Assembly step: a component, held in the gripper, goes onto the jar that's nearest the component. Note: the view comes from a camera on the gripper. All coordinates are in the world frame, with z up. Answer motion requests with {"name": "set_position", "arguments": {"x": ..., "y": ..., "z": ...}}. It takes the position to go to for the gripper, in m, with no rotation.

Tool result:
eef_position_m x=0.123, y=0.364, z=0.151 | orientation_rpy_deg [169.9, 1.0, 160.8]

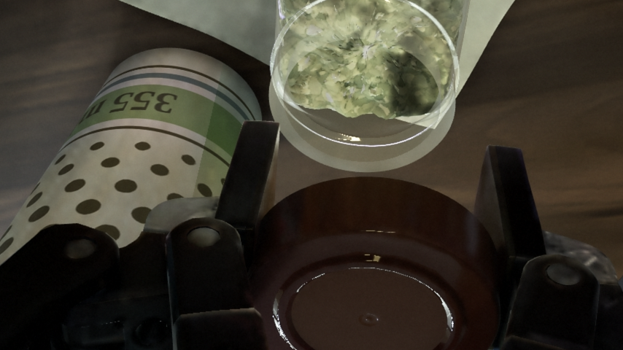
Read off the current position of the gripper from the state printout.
x=0.123, y=0.364, z=0.151
